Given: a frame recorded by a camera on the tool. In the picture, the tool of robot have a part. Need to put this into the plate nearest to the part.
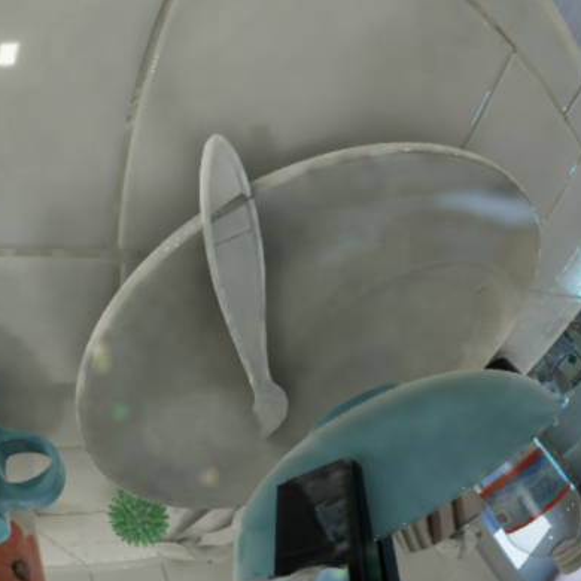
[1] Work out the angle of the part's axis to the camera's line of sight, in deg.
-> 74

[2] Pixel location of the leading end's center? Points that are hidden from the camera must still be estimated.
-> [359, 414]

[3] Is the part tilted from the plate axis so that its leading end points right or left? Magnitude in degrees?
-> 2 degrees right

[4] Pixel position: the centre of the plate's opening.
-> [357, 404]

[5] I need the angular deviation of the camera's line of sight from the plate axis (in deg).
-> 68

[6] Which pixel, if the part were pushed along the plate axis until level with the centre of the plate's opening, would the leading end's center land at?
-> [354, 406]

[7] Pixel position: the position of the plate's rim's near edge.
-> [245, 206]

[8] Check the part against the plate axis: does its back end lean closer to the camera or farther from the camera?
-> Farther

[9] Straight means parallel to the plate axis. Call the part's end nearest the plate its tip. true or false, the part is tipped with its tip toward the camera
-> true

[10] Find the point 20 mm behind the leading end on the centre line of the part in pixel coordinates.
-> [381, 453]

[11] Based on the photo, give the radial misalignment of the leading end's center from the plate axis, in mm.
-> 2
